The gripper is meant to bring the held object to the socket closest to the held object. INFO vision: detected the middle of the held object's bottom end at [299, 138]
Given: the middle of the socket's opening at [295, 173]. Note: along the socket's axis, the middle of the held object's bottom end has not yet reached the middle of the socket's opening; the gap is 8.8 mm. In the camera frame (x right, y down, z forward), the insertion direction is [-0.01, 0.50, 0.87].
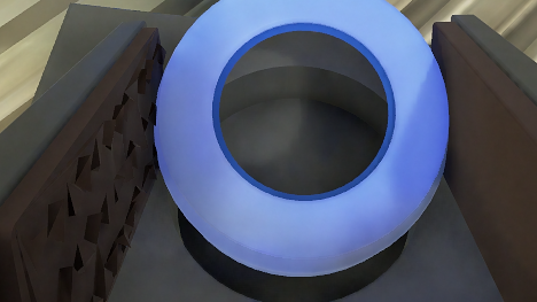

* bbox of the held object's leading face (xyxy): [167, 14, 432, 276]
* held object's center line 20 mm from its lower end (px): [303, 109]
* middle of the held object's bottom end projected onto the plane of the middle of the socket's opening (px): [298, 159]
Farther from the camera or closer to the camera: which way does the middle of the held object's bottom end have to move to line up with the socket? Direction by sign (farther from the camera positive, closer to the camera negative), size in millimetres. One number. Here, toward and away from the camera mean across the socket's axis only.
-2.7
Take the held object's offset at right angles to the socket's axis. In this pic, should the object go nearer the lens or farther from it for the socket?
Nearer
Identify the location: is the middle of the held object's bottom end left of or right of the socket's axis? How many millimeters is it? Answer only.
right, 0.5 mm
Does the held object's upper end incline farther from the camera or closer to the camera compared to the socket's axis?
closer
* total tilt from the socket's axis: 15°
